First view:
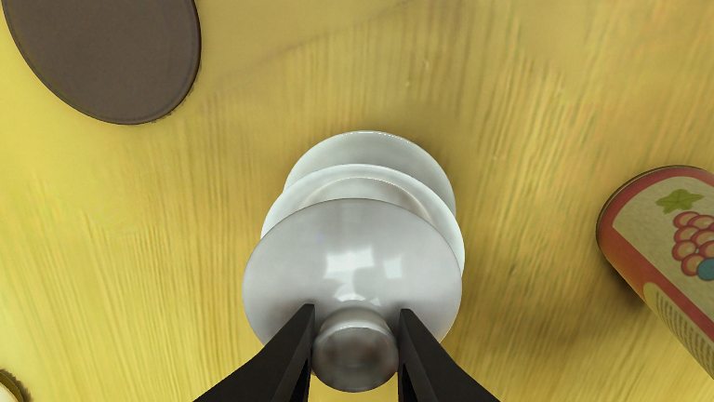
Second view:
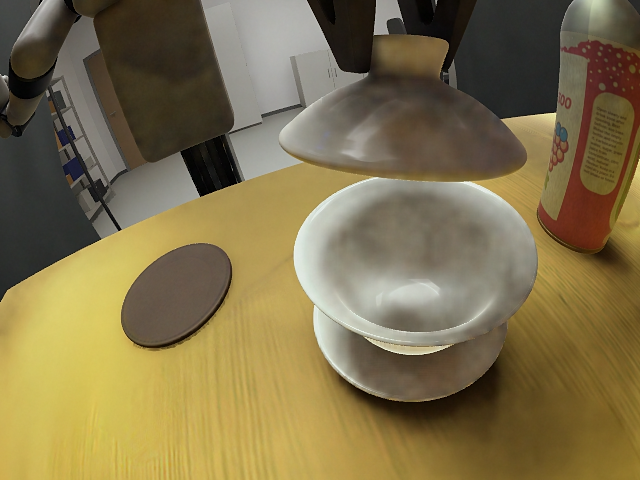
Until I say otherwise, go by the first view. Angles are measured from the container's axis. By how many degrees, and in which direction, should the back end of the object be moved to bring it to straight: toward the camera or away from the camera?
2°, away from the camera
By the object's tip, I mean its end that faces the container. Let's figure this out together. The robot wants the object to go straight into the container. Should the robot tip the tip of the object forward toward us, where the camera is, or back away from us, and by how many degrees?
Forward toward us, 2 degrees.
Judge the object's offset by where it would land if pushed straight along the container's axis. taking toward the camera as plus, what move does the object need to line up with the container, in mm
-7.3 mm
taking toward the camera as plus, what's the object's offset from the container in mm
+7.3 mm
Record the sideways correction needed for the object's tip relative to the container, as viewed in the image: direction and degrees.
Right, 7°
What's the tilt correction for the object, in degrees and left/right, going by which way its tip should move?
7° right
